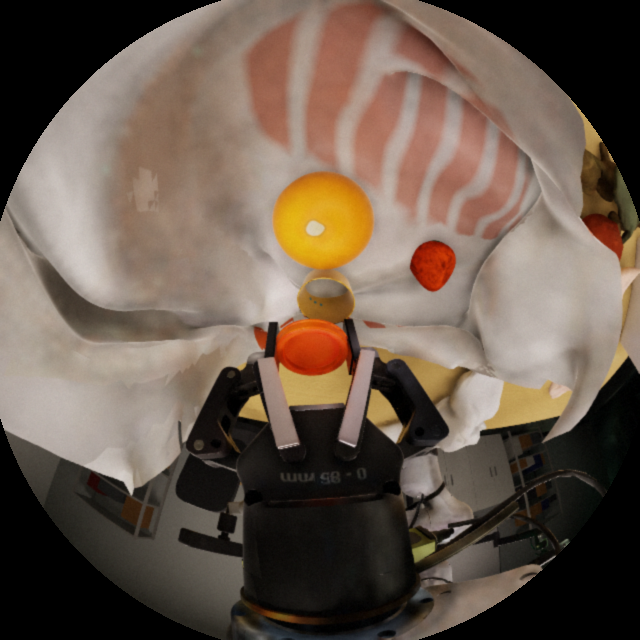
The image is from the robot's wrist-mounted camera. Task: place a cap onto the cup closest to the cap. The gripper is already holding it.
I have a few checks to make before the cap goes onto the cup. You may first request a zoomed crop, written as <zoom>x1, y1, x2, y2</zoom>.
<zoom>260, 260, 400, 400</zoom>
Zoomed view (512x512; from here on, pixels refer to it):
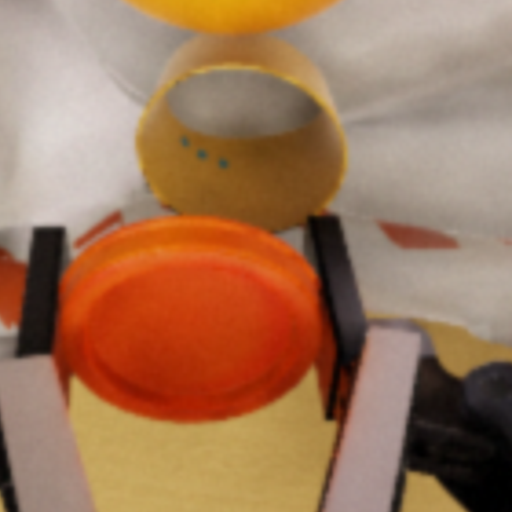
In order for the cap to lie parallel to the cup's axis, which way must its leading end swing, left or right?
Right
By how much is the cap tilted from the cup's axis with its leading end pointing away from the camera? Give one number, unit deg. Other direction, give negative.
2
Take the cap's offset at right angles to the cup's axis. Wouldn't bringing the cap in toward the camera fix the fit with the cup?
Yes
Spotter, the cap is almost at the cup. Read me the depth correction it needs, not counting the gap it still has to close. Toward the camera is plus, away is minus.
+15.6 mm
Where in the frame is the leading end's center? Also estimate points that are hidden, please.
(190, 315)
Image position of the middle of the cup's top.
(241, 156)
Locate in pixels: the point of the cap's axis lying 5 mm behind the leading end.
(191, 334)
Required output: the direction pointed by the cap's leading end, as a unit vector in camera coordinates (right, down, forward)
[-0.04, -0.62, 0.79]
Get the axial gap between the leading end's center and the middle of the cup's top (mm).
33.8
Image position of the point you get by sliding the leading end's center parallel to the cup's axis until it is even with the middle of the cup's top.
(206, 208)
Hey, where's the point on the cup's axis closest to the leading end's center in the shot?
(230, 261)
